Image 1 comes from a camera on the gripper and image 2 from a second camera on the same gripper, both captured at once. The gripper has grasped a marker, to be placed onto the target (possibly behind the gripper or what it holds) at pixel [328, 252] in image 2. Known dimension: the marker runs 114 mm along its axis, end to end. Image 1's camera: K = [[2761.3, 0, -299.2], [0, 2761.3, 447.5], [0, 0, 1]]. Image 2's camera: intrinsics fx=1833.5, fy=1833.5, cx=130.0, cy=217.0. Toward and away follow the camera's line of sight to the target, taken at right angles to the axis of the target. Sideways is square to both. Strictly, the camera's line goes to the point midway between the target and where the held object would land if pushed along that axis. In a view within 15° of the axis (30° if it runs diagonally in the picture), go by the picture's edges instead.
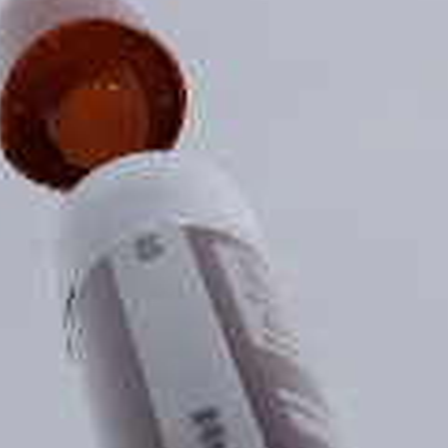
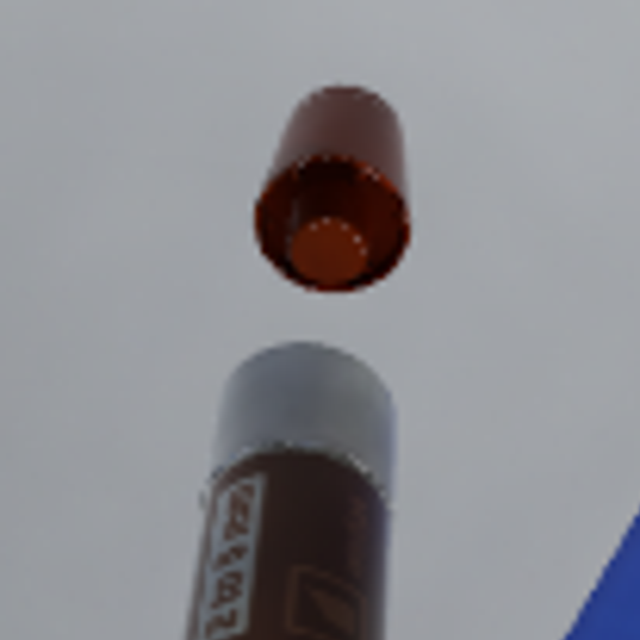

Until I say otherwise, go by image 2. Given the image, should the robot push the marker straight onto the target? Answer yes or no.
Yes. It's lined up and straight, so guide it straight on.
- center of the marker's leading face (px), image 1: (150, 248)
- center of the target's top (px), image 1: (101, 127)
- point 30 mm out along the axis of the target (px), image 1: (149, 243)
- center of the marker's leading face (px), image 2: (305, 415)
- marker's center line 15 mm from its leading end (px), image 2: (296, 510)
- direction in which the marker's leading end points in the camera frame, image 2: [0.14, -0.49, 0.86]
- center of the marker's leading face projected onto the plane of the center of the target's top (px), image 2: (328, 252)
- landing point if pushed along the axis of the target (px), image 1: (100, 127)
